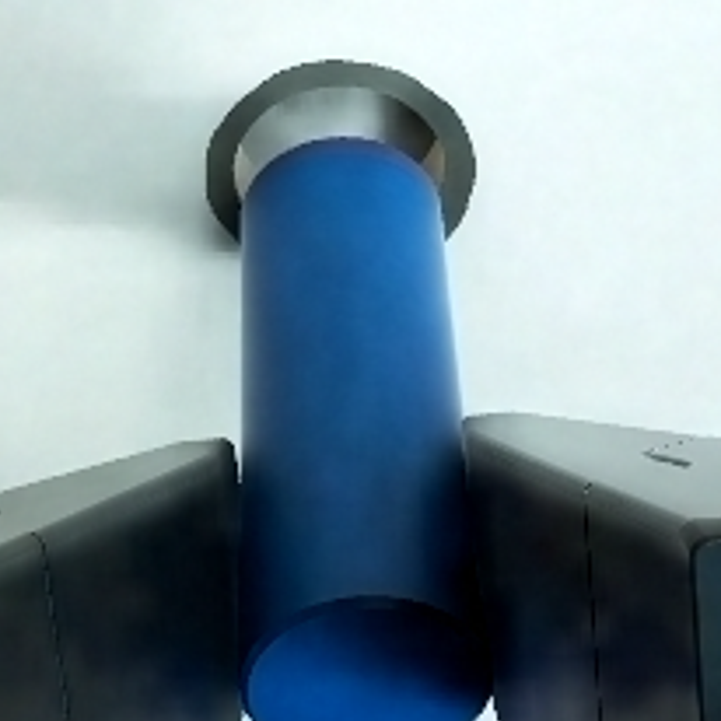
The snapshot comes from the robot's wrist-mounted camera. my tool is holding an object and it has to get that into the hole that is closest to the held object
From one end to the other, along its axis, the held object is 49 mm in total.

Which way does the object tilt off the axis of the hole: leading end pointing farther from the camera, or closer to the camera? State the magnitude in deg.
Closer, 0.3°

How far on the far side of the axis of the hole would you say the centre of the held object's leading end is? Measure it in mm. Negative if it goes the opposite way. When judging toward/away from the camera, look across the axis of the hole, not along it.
1.8

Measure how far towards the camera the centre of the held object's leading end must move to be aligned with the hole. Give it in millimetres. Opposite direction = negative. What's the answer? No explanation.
1.8

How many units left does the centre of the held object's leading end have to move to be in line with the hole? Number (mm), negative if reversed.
-0.1
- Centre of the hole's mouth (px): [339, 174]
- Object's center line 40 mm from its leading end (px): [359, 581]
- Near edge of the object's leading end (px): [337, 132]
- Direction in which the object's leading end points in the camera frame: [-0.04, -0.58, 0.82]
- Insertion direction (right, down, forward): [-0.03, -0.57, 0.82]
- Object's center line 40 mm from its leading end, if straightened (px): [355, 579]
